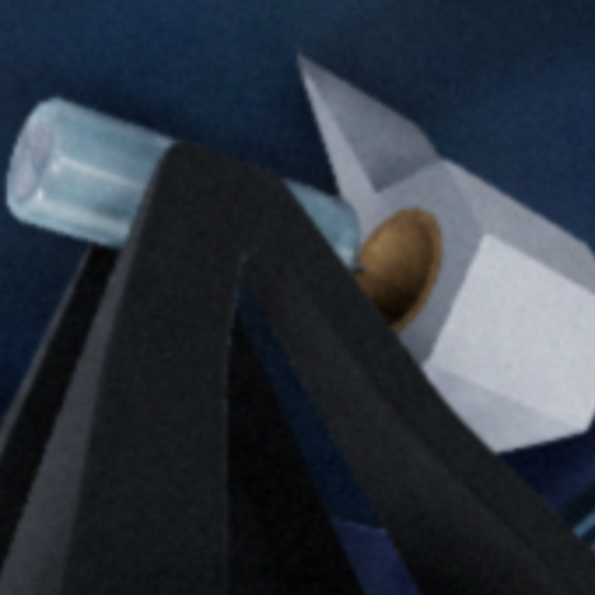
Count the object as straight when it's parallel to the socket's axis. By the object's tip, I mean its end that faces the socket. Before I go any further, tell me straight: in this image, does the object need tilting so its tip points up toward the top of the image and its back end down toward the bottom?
No
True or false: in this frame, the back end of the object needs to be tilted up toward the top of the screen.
True
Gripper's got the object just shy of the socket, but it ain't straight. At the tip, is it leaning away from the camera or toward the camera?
Away
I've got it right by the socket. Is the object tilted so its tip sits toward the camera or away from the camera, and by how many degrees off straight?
Tip away from the camera, 4°
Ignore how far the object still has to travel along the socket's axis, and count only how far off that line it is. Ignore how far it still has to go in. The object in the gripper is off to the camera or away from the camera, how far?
Away from the camera, 1.9 mm.
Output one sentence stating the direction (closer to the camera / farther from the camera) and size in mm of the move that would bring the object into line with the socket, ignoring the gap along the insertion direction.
Move it 1.9 mm closer to the camera.
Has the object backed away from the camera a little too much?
Yes
